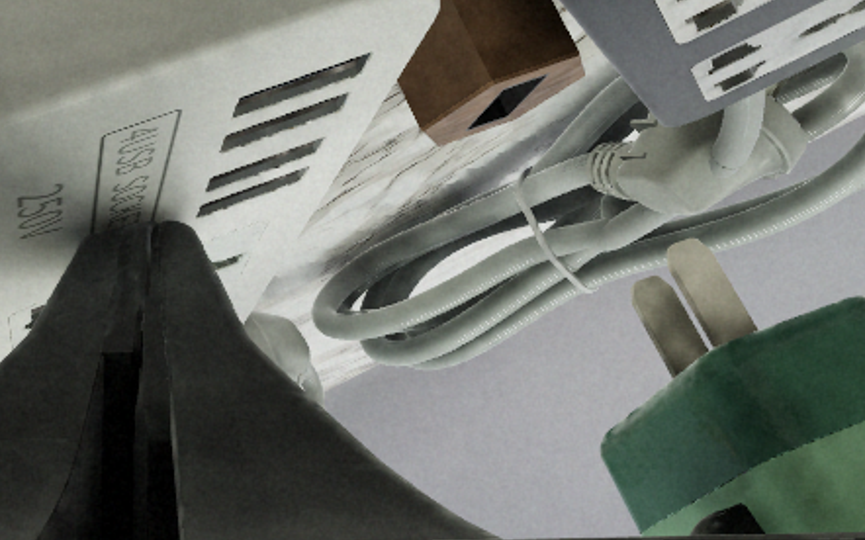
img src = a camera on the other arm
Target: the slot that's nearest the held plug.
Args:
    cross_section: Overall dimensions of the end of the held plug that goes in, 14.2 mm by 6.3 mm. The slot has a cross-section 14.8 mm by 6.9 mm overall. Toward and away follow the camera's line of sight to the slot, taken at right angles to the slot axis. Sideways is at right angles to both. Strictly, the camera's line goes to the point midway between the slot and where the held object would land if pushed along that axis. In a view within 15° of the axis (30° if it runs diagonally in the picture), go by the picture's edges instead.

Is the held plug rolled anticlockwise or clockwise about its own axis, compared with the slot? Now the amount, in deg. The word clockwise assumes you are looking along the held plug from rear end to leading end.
Anticlockwise, 1 deg

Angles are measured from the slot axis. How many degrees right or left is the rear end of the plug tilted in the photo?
2° right.

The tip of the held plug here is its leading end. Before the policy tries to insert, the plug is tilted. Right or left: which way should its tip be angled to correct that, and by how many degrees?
Right, 2 degrees

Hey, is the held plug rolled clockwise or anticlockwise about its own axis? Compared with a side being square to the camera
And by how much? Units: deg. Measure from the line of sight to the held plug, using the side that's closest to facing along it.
Clockwise, 31 deg

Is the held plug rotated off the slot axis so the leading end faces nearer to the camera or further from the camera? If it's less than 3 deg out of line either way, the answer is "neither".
Further

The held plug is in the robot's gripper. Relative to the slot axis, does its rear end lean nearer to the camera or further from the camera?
Nearer
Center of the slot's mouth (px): (505, 103)
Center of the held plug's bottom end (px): (661, 261)
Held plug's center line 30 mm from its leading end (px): (779, 469)
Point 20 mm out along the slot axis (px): (570, 232)
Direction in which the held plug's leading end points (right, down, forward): [-0.35, -0.84, 0.41]
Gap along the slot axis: 28.1 mm
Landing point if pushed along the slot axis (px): (567, 81)
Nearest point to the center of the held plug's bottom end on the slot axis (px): (598, 286)
